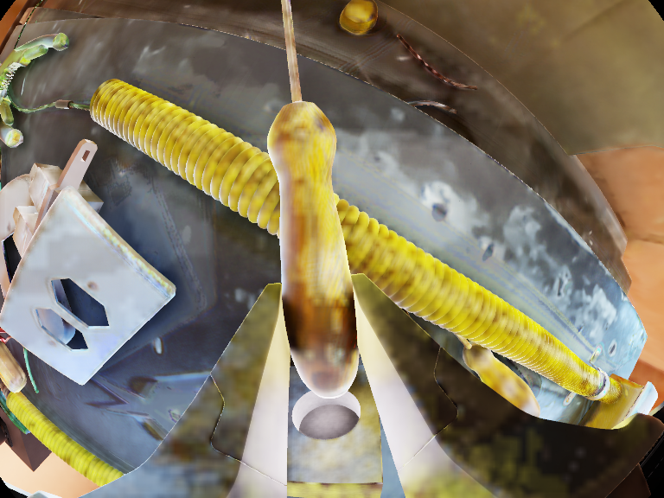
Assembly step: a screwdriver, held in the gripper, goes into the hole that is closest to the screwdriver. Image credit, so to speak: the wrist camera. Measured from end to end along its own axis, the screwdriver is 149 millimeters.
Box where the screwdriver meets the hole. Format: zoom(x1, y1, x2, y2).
zoom(170, 208, 460, 498)
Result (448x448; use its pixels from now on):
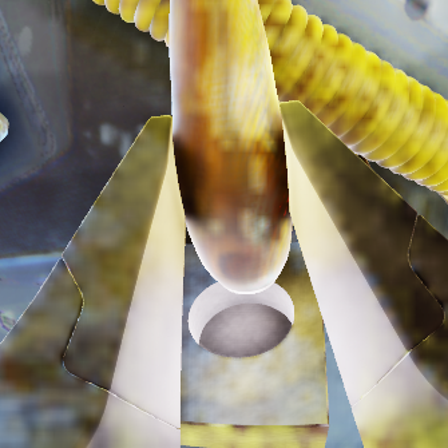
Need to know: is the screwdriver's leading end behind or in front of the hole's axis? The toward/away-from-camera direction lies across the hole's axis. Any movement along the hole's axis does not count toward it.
behind
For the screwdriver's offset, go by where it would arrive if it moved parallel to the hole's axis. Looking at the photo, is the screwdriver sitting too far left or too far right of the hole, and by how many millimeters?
Too far right, 3.8 mm
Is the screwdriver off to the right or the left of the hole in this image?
The right
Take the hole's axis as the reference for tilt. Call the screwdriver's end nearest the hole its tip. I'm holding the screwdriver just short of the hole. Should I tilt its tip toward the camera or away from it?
Away from the camera.
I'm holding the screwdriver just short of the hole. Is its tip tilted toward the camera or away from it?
Toward the camera.
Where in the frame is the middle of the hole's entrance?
[240, 315]
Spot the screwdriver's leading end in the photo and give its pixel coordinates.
[250, 276]
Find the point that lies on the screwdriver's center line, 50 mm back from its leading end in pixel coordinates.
[218, 74]
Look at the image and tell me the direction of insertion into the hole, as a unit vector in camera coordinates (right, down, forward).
[0.10, 0.89, 0.45]
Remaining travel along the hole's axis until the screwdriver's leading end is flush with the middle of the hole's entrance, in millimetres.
1.8 mm
